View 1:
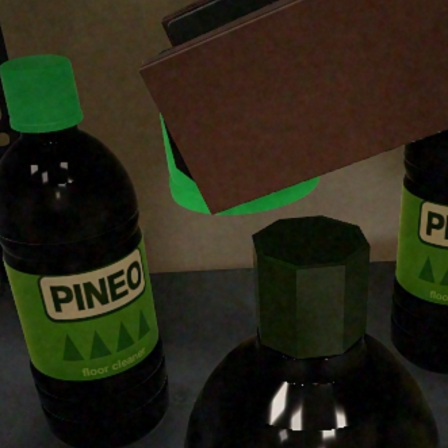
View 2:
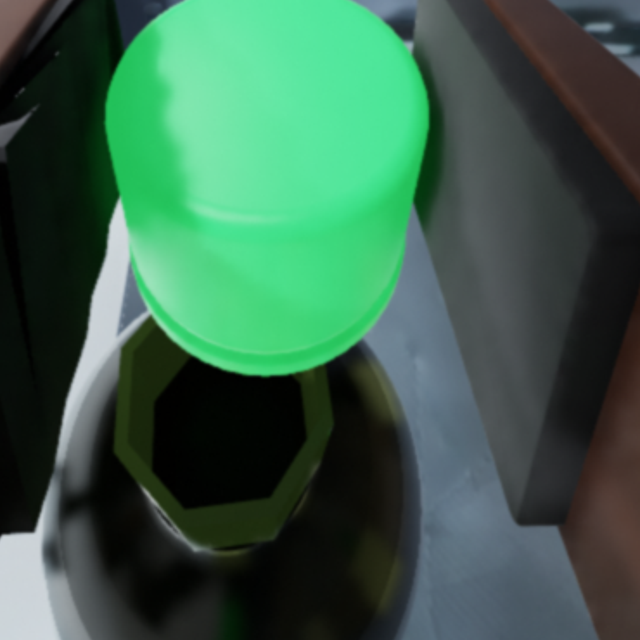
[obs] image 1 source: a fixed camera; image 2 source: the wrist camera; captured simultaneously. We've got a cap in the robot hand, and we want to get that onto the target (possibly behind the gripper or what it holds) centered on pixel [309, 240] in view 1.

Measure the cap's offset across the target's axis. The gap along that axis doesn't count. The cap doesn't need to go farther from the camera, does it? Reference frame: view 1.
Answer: No, it doesn't.
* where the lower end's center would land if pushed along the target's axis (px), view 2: (266, 267)
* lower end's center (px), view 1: (245, 182)
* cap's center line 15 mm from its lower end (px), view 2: (267, 146)
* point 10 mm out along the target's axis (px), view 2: (219, 353)
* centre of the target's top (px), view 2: (223, 382)
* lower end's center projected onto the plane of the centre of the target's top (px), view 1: (248, 233)
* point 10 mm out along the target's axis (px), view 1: (308, 195)
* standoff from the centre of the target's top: 11 mm

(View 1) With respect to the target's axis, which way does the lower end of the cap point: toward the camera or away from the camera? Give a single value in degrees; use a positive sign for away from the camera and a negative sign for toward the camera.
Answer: +0.6
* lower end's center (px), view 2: (267, 225)
